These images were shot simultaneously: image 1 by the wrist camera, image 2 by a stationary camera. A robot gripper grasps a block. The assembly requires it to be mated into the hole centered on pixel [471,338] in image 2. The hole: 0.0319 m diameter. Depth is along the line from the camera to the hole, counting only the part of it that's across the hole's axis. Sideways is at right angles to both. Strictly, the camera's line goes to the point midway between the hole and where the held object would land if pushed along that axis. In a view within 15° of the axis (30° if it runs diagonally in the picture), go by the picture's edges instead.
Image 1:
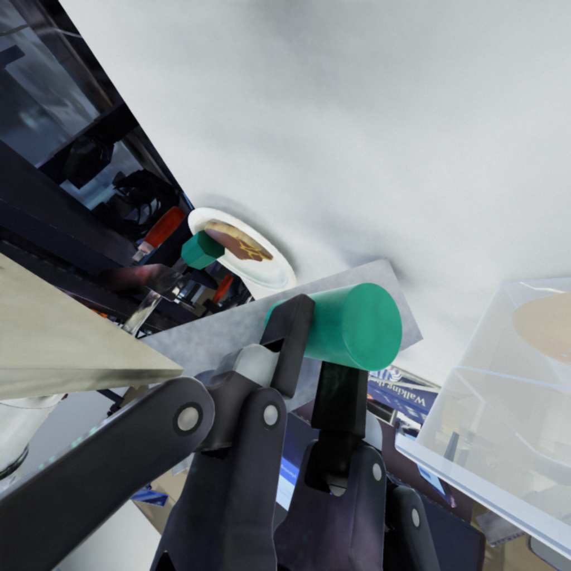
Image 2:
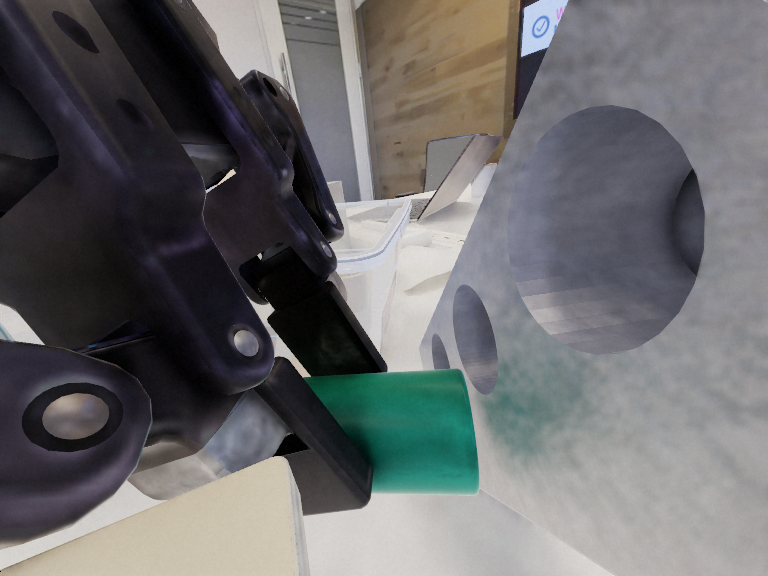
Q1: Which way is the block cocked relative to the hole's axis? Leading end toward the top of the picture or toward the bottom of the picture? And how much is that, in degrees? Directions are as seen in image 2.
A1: Down, 6 deg
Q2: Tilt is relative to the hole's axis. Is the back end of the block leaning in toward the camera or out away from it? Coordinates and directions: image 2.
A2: away
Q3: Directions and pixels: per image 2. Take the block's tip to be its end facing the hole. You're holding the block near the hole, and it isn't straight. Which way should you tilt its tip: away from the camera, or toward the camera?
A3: away
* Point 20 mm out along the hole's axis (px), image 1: (305, 368)
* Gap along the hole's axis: 6.5 mm
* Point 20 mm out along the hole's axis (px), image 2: (403, 348)
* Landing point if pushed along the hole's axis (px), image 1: (284, 325)
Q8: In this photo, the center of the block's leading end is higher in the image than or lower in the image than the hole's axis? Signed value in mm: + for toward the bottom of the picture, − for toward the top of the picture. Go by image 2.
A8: 22.5
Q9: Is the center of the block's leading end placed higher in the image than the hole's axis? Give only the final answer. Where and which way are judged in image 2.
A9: No
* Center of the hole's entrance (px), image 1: (293, 363)
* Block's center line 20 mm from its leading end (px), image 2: (394, 427)
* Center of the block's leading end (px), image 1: (287, 325)
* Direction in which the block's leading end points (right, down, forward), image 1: [-0.48, 0.16, 0.86]
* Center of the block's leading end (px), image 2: (469, 426)
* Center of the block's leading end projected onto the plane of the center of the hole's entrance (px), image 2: (492, 422)
